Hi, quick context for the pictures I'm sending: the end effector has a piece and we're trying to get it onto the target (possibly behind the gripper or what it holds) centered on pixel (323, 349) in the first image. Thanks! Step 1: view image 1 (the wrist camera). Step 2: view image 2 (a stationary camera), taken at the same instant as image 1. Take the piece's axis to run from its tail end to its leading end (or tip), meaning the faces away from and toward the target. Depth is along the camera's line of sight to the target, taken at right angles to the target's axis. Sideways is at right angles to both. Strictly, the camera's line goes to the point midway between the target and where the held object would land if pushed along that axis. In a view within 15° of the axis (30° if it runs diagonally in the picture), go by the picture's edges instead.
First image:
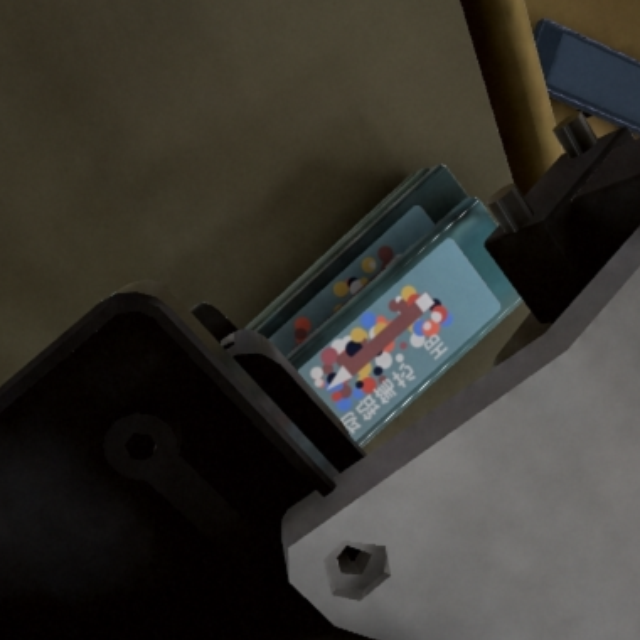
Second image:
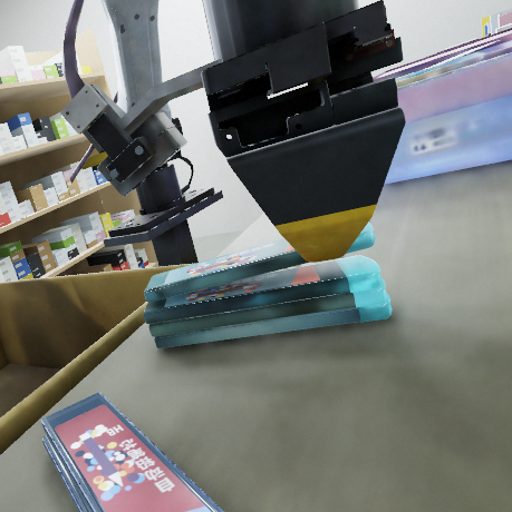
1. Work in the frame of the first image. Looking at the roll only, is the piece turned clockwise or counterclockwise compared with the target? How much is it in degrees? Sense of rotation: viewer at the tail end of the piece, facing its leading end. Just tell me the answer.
Clockwise, 2°
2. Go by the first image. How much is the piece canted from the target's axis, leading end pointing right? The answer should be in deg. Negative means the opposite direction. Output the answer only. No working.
-3
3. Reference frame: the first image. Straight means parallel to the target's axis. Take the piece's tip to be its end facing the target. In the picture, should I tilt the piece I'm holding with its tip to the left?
No
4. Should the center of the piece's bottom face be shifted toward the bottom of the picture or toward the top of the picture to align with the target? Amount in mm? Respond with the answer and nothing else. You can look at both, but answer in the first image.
Up, 7.6 mm
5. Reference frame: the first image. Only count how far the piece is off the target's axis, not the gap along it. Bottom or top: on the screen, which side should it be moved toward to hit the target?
top
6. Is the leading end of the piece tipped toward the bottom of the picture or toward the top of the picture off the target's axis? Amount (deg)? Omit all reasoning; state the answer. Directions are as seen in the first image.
Down, 3°
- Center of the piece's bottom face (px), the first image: [341, 381]
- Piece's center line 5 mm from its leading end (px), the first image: [345, 384]
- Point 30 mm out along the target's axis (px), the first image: [343, 377]
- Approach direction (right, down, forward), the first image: [-0.19, -0.22, 0.96]
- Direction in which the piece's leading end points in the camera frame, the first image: [-0.25, -0.16, 0.96]
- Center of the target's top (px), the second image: [248, 284]
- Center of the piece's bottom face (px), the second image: [249, 269]
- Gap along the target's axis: 5.7 mm
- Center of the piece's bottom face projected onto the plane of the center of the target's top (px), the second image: [251, 278]
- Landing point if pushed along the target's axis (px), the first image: [337, 375]
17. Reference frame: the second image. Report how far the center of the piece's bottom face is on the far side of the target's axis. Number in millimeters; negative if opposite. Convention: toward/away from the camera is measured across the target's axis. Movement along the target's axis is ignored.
8.1
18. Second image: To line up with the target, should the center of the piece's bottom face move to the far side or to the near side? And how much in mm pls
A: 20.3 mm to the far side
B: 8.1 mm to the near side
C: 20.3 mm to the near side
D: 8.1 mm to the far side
B
